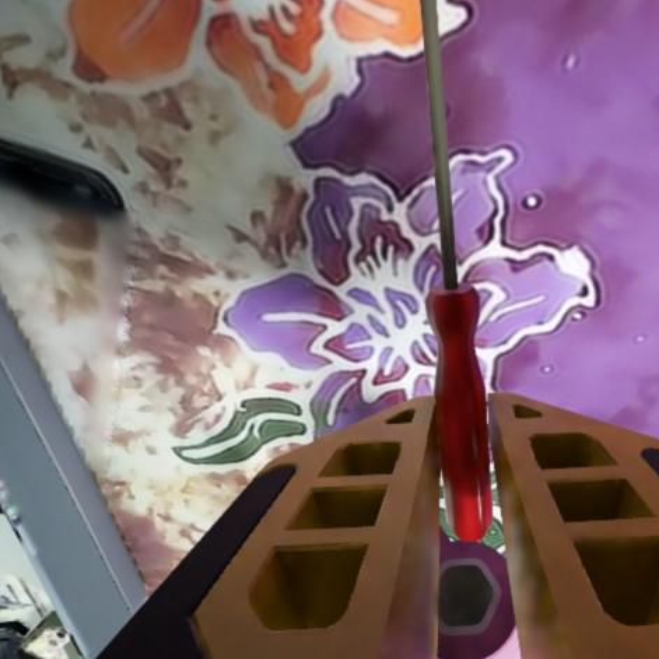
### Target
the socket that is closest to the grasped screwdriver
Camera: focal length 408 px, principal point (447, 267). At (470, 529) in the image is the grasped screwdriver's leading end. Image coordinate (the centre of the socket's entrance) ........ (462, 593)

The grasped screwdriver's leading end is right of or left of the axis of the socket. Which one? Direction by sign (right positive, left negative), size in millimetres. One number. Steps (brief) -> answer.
Leading end at (470, 529), socket at (462, 593)
Gap along the axis ≈ 18.3 mm
Pushed straight in, it lands at (476, 585)
Its miss has a component of 14.8 px right
Scale that way ≈ 4.12 px/mm
Offset = 14.8 / 4.12 = 3.6 mm
=> 3.6

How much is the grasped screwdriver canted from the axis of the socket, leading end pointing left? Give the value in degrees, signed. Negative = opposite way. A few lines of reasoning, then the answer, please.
Leading end at (470, 529)
50 mm back along its center line: (454, 325)
If it were straight, that would be at (450, 335)
The difference has a component of 5.2 px right
At about 5.03 px/mm, that's 5.2 / 5.03 = 1.0 mm
Its back end leans asin(1.0 / 50) = 1° that way, so its leading end points left
=> 1

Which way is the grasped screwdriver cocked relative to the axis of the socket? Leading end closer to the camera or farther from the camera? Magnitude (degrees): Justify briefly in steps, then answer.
If it were straight, the grasped screwdriver would be seen about 39° from end-on
It's seen about 45° from end-on
Its back end leans 45 - 39 = 6° farther from the camera, so its leading end points closer to the camera
=> 6° closer

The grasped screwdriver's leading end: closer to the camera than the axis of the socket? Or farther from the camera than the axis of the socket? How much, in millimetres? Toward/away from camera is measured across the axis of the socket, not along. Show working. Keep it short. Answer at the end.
Leading end at (470, 529), socket at (462, 593)
Gap along the axis ≈ 18.3 mm
Pushed straight in, it lands at (476, 585)
Its miss has a component of 6.0 px farther from the camera
Scale that way ≈ 4.36 px/mm
Offset = 6.0 / 4.36 = 1.4 mm
=> 1.4 mm farther
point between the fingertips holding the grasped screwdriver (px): (461, 411)
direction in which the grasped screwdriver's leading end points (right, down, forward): [0.08, 0.97, 0.22]
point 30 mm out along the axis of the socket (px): (451, 497)
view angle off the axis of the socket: 33°
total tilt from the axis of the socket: 6°
